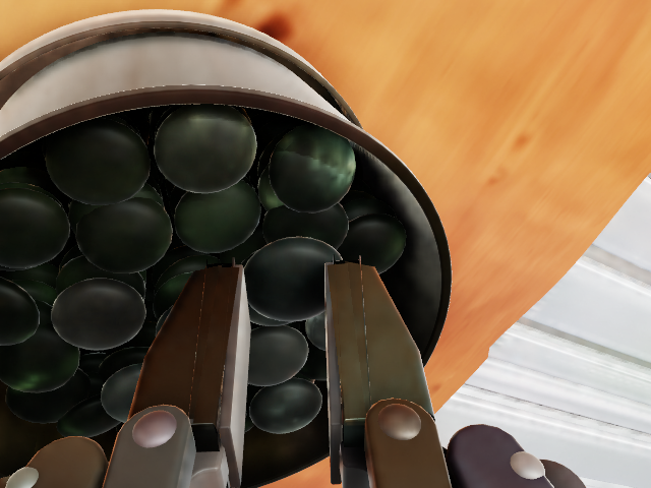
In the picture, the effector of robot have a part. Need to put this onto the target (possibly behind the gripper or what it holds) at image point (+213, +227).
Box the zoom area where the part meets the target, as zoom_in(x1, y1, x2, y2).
zoom_in(160, 90, 450, 380)
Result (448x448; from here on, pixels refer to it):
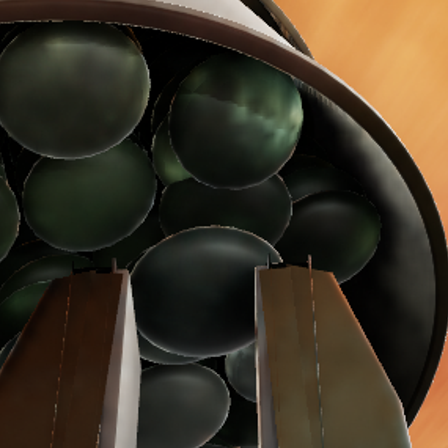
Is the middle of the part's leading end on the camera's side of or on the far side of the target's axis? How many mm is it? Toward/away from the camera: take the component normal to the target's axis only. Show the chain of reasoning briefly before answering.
Leading end at (206, 284), target at (83, 212)
Gap along the axis ≈ 26.8 mm
Pushed straight on, it lands at (167, 170)
Its miss has a component of 17.8 px towards the camera
Scale that way ≈ 5.46 px/mm
Offset = 17.8 / 5.46 = 3.3 mm
So: camera's side, 3.3 mm
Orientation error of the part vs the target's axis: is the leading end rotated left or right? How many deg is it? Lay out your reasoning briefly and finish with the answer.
Leading end at (206, 284)
10 mm back along its center line: (216, 337)
If it were straight, that would be at (224, 335)
The difference has a component of 8.4 px left
At about 8.12 px/mm, that's 8.4 / 8.12 = 1.0 mm
Its tail end leans asin(1.0 / 10) = 6° that way, so its leading end points right
So: right, 6°
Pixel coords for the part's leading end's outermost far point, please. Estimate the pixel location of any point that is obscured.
(220, 340)
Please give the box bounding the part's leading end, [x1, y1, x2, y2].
[125, 220, 285, 342]
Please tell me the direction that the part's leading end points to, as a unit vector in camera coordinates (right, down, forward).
[-0.15, -0.62, 0.77]
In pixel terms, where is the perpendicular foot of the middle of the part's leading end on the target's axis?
(110, 331)
